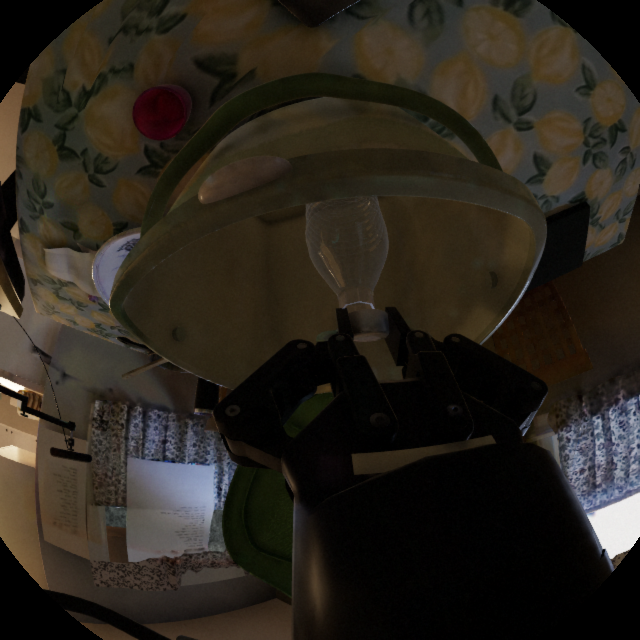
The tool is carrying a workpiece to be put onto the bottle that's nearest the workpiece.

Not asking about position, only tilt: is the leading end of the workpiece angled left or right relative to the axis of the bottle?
Right
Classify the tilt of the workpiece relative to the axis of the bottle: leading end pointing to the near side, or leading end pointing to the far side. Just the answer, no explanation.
Near side
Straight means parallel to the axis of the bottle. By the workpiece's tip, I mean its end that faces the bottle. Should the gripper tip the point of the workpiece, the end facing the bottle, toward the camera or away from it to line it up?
Away from it
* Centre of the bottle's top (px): x=357, y=310
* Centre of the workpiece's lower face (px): x=366, y=315
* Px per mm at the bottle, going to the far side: 0.8
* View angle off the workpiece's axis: 72°
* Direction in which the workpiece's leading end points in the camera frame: [-0.02, -0.95, 0.30]
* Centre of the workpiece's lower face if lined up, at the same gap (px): x=358, y=315
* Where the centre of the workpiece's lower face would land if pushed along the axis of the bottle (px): x=365, y=310
